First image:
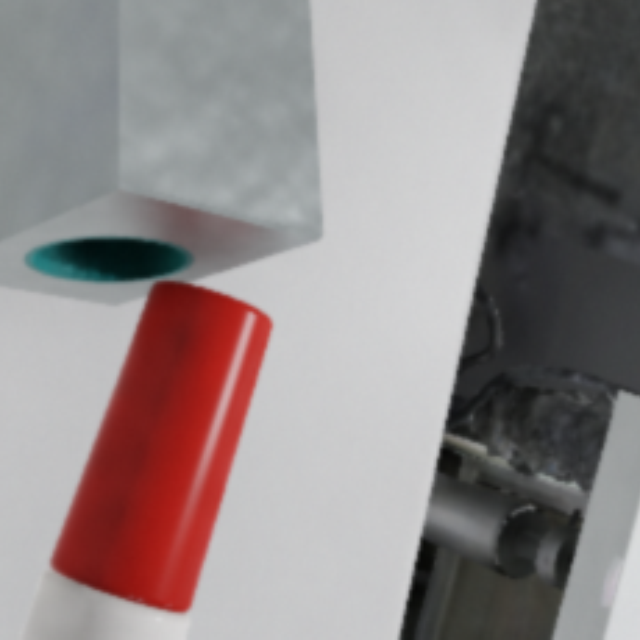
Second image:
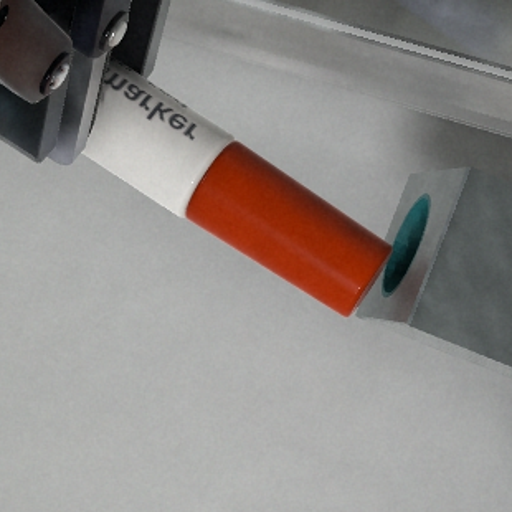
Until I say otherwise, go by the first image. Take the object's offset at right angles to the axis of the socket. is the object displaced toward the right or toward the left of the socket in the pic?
toward the right

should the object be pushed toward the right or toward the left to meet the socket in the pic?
toward the left

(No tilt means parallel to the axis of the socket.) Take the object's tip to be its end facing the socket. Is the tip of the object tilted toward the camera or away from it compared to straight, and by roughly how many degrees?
Toward the camera, 4°

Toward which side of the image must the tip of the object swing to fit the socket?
Left
